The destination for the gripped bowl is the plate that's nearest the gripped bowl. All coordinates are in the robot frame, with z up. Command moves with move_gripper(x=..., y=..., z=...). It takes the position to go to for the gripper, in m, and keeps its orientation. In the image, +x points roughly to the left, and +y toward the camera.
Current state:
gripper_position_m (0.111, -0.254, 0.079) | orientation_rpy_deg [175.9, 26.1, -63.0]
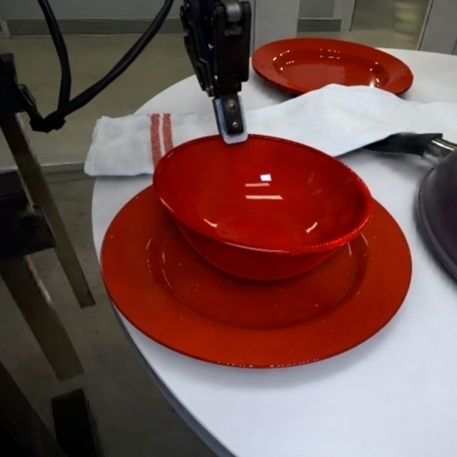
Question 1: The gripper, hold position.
move_gripper(x=0.111, y=-0.254, z=0.079)
